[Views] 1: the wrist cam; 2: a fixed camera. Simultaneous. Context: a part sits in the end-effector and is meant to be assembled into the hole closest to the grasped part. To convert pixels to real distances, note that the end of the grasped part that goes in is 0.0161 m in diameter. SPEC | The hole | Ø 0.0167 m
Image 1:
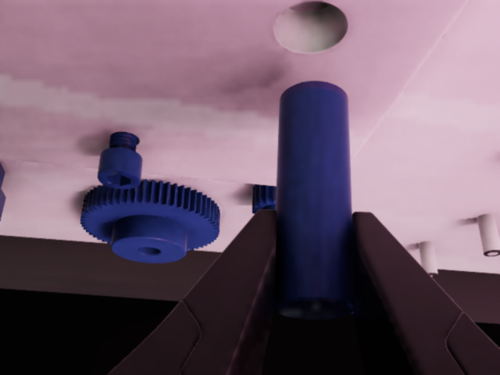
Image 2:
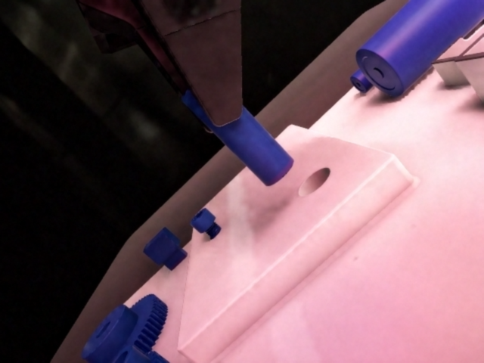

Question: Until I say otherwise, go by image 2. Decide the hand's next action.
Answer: Shift the part 8.0 mm to the right and 2.9 mm further from the camera. Then slide it straight in.
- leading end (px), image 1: (313, 100)
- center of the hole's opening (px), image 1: (310, 29)
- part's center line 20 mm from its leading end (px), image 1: (314, 176)
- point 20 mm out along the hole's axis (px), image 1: (313, 99)
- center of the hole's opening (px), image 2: (313, 181)
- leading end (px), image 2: (280, 173)
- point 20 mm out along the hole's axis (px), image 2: (283, 148)
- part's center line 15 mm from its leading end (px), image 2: (255, 147)
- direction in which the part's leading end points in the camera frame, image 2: [0.70, 0.69, 0.20]
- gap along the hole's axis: 14.0 mm
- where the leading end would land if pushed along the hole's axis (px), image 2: (301, 195)
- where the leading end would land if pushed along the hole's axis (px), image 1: (311, 53)
